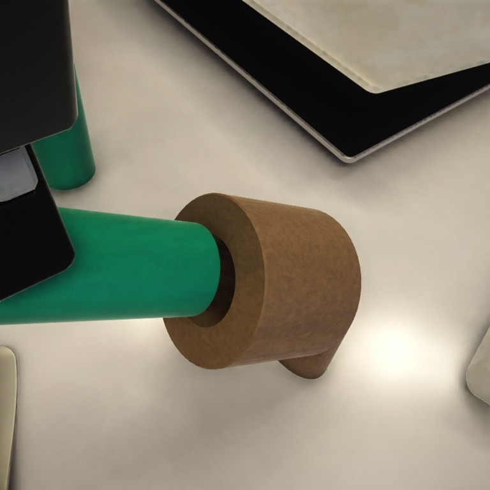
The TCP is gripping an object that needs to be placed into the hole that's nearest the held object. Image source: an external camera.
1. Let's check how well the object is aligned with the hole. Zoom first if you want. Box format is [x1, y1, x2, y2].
[50, 80, 350, 380]
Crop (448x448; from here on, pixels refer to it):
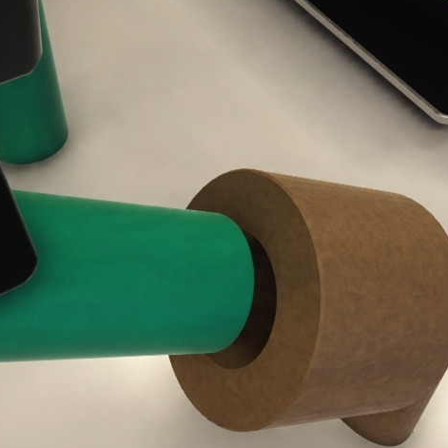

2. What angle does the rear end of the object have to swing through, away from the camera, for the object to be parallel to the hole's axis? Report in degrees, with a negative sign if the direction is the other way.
0

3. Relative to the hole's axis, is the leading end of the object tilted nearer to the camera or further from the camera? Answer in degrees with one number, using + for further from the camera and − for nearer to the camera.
0
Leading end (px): [211, 282]
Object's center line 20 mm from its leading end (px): [123, 279]
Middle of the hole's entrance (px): [230, 298]
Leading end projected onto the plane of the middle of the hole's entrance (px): [233, 283]
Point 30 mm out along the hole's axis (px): [98, 297]
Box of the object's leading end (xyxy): [172, 213, 255, 352]
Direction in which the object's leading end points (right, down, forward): [0.74, 0.06, 0.67]
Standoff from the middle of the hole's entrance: 5.6 mm
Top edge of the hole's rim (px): [232, 228]
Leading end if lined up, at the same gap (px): [208, 298]
